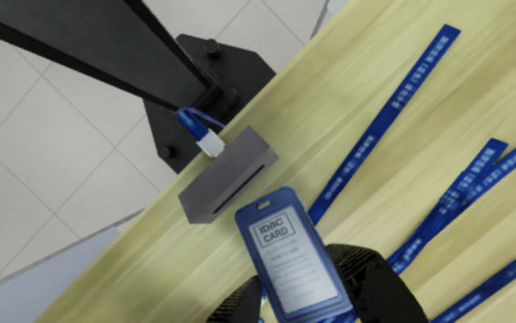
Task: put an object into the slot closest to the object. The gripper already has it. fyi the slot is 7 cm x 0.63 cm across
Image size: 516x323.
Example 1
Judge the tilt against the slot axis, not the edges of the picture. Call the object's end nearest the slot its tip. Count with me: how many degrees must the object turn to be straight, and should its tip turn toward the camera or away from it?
17 degrees, away from the camera.
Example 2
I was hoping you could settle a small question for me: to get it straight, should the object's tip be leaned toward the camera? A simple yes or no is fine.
No
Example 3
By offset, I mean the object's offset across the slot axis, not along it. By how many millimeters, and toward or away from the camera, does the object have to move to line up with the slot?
14.3 mm toward the camera.
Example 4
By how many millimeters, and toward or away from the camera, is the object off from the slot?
14.3 mm away from the camera.
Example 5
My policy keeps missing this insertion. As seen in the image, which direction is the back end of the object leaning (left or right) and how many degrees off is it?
Left, 11 degrees
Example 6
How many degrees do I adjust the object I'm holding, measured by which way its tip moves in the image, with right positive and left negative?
-11°
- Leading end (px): (260, 197)
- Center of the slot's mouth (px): (238, 189)
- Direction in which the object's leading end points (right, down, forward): [-0.44, -0.86, 0.26]
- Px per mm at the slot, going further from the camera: 0.5
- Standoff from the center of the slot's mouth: 1.52 cm
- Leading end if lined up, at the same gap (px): (246, 201)
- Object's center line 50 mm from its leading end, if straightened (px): (294, 242)
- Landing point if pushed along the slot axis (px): (252, 187)
